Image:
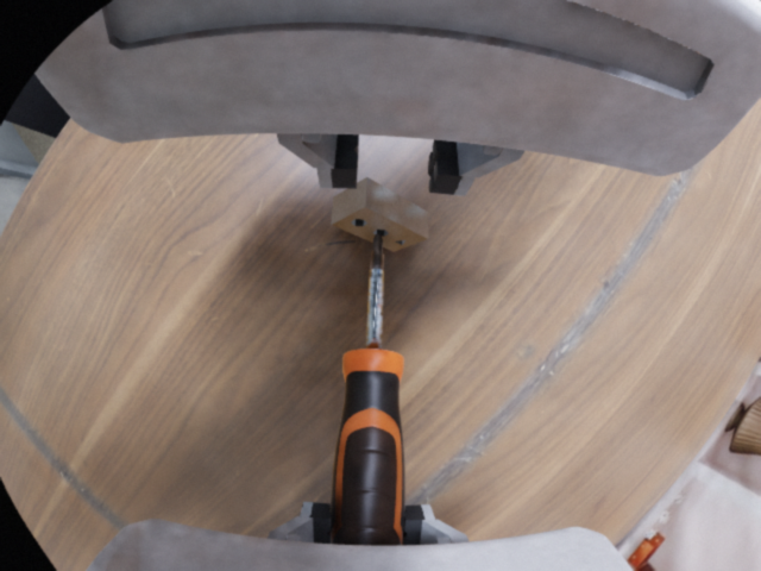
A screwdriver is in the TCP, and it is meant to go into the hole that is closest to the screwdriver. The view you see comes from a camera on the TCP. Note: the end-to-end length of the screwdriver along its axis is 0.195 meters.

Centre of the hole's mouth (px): (380, 232)
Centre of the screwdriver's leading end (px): (378, 234)
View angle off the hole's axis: 63°
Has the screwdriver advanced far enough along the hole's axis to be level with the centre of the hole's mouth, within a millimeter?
Yes
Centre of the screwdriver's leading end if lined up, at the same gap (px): (380, 233)
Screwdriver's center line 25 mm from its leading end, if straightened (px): (377, 273)
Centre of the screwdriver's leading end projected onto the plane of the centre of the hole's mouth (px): (378, 234)
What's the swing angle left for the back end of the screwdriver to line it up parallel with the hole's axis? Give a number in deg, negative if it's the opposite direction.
0
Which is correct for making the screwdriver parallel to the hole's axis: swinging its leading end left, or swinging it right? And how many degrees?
0°
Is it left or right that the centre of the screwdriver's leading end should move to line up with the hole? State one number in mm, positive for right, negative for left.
1.6
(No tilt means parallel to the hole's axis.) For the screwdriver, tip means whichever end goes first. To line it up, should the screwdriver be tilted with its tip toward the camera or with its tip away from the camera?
Tilt it 4° with its tip toward the camera.
